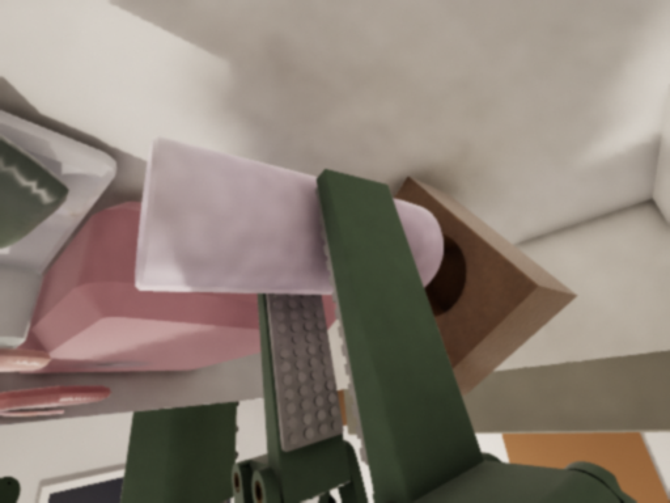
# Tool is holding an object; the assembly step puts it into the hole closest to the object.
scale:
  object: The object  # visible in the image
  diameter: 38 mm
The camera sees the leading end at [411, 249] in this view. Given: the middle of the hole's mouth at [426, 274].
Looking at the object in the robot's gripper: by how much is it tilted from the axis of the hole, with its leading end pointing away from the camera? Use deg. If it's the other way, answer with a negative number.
-1
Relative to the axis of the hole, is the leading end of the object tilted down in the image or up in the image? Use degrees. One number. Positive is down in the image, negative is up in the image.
-5
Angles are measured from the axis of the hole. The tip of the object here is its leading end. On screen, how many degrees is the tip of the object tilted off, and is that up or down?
5°, up
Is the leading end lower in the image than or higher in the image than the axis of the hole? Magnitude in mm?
Higher, 8.6 mm
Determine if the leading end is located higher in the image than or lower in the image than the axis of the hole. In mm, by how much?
Higher, 8.6 mm
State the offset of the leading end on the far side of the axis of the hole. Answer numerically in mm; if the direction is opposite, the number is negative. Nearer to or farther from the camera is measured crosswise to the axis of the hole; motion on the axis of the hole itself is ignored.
-3.3
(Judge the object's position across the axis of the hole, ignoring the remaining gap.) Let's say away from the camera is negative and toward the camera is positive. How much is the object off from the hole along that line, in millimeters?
+3.3 mm
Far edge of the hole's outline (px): [396, 265]
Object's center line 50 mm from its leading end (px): [304, 235]
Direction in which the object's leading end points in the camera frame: [0.83, 0.09, 0.55]
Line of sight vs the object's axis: 43°
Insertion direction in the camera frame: [0.80, 0.17, 0.58]
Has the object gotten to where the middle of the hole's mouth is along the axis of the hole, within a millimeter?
No
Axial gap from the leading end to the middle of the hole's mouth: 17.8 mm
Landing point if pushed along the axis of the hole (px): [437, 256]
